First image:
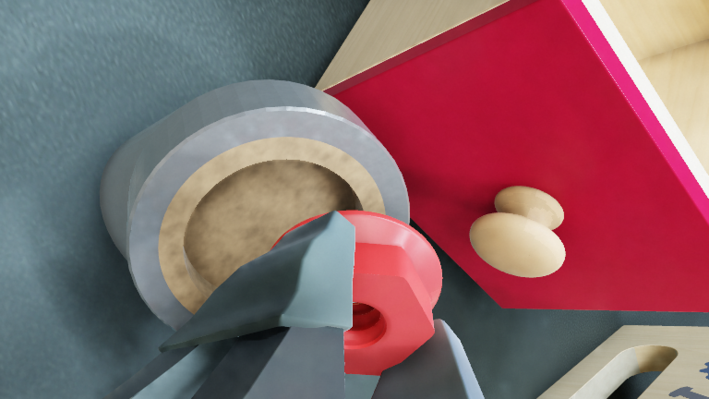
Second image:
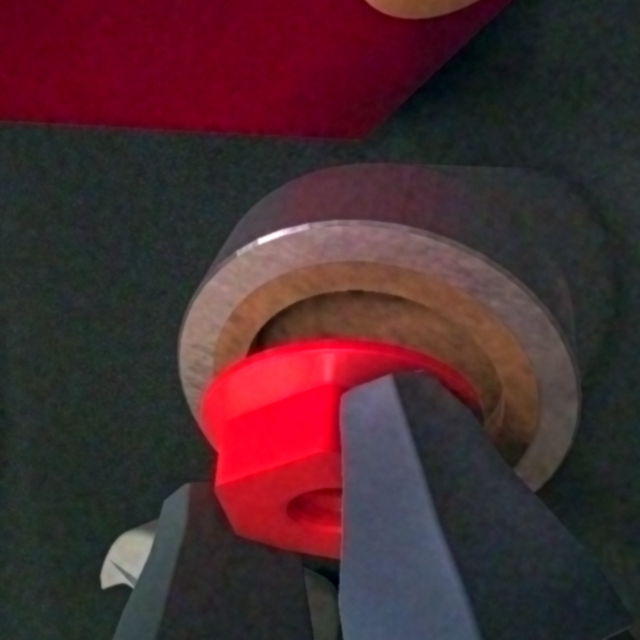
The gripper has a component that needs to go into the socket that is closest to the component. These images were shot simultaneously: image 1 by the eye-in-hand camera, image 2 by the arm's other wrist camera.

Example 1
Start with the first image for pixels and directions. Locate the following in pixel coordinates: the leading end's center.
(352, 279)
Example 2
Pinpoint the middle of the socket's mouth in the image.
(278, 243)
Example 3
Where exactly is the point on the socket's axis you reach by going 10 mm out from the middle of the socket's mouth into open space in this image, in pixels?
(288, 269)
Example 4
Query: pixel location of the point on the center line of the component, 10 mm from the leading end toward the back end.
(352, 316)
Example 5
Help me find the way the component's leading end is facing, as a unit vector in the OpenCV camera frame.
[0.01, -0.59, 0.81]
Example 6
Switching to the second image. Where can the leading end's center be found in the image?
(342, 417)
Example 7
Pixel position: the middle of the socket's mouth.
(370, 398)
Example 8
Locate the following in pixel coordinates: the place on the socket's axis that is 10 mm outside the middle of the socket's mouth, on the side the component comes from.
(359, 446)
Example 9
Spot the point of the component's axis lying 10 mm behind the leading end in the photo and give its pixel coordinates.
(340, 492)
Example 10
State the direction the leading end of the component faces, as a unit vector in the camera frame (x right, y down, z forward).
[0.02, -0.74, 0.67]
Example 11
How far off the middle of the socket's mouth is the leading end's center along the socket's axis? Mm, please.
17 mm
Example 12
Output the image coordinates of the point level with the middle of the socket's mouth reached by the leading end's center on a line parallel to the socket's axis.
(363, 337)
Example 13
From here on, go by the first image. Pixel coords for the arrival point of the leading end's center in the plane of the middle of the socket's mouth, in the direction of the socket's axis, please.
(330, 236)
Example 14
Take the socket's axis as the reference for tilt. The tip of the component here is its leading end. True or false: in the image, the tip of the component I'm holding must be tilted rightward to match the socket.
False
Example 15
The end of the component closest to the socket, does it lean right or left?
It leans right.
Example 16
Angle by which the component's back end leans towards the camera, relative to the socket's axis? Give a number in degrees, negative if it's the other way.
-1
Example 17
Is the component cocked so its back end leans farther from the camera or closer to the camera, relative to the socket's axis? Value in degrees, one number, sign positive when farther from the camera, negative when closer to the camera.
1
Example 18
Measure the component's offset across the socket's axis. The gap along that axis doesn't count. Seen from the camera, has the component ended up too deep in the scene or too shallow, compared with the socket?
Too deep
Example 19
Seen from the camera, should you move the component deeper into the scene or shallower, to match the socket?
Shallower
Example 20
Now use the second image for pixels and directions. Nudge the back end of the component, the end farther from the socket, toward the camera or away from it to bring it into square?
Toward the camera
